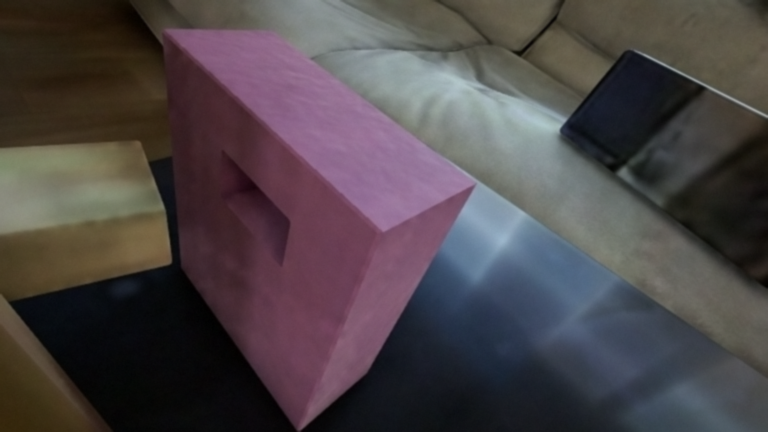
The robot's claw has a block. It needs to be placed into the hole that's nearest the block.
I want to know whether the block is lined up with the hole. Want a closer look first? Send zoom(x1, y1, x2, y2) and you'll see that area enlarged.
zoom(0, 0, 400, 400)
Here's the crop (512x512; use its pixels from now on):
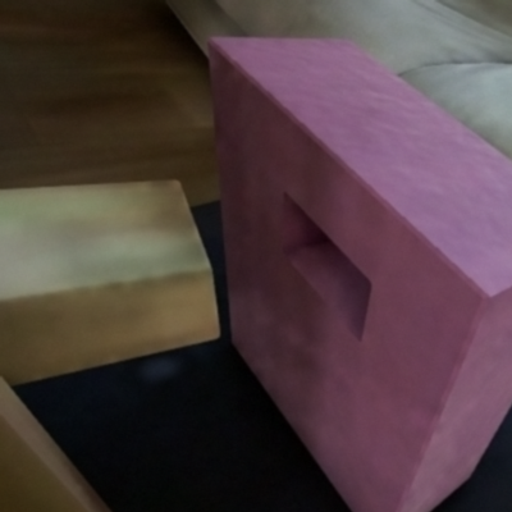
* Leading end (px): (199,255)
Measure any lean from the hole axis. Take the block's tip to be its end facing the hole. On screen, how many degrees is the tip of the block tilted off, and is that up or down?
8.6°, down
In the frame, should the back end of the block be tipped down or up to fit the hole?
down
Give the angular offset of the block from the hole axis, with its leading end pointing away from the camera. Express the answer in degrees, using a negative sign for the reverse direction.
-8.5
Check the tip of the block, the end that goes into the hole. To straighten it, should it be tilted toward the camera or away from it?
Away from it
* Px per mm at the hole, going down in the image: 5.9
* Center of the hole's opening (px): (322,266)
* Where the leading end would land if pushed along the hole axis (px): (289,231)
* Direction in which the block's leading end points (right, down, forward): [0.79, -0.18, 0.58]
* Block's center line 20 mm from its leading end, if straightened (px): (33,299)
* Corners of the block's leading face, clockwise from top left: (179,178), (212,267), (221,339), (189,246)
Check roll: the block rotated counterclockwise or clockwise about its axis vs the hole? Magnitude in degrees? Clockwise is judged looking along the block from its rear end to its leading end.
Counterclockwise, 5.5 degrees
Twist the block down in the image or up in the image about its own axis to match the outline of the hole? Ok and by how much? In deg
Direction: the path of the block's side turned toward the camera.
Down, 5.5 degrees
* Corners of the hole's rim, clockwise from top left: (283,189), (372,283), (361,343), (282,252)
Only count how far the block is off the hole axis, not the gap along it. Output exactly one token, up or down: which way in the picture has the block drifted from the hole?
up
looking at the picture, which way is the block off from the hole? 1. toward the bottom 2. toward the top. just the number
2
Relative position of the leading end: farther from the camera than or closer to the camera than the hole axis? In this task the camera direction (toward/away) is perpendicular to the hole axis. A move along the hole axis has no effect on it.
Farther
